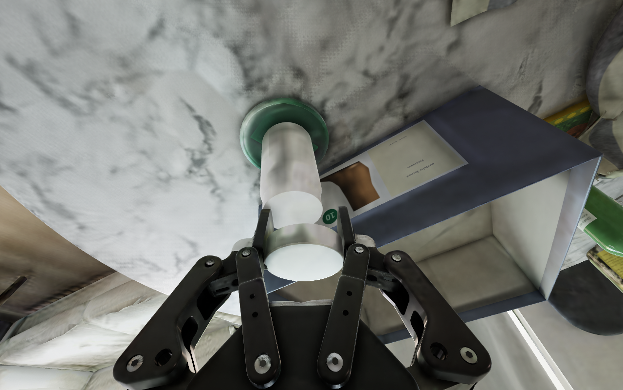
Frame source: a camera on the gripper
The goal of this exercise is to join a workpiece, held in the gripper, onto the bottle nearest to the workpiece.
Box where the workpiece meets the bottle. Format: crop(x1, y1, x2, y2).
crop(230, 130, 370, 270)
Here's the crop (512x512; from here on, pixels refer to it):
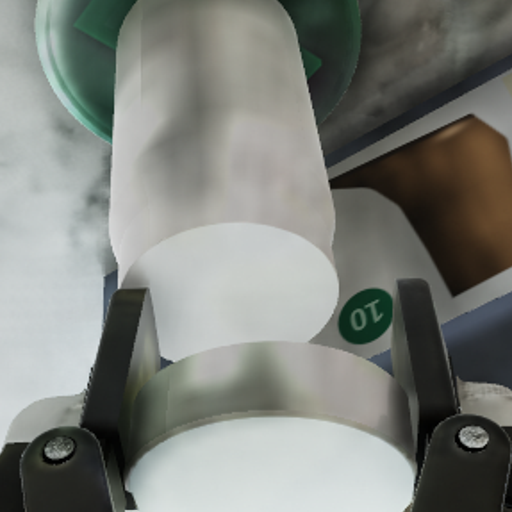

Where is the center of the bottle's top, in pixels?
(230, 301)

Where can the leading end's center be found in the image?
(271, 423)

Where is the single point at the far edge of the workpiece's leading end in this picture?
(277, 489)

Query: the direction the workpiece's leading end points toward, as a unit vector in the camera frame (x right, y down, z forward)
[-0.02, -0.73, 0.68]

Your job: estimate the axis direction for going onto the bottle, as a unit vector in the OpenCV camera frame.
[-0.12, -0.70, 0.70]

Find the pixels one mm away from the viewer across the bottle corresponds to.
3.3

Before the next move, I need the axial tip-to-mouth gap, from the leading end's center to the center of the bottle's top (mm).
28 mm

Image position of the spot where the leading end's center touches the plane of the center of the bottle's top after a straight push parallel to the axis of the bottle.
(258, 305)

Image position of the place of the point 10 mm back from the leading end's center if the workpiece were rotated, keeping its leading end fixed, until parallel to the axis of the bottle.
(277, 473)

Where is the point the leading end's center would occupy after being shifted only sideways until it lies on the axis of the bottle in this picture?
(240, 420)

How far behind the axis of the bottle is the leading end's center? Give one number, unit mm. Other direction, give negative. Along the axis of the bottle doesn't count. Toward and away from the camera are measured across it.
2

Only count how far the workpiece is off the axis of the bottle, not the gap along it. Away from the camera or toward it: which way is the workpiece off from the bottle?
away

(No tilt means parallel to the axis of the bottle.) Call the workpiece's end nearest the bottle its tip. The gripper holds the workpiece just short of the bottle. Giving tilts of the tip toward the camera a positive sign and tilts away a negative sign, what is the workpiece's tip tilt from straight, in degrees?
+2.0°

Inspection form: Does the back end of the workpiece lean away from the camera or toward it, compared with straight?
The back end leans 2.0° away from the camera.

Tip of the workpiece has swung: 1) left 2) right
2

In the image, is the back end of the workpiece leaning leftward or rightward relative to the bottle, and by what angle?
Leftward, 5.4°

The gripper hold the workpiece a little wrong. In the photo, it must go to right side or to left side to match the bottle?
Left side

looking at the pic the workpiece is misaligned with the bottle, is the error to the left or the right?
to the right
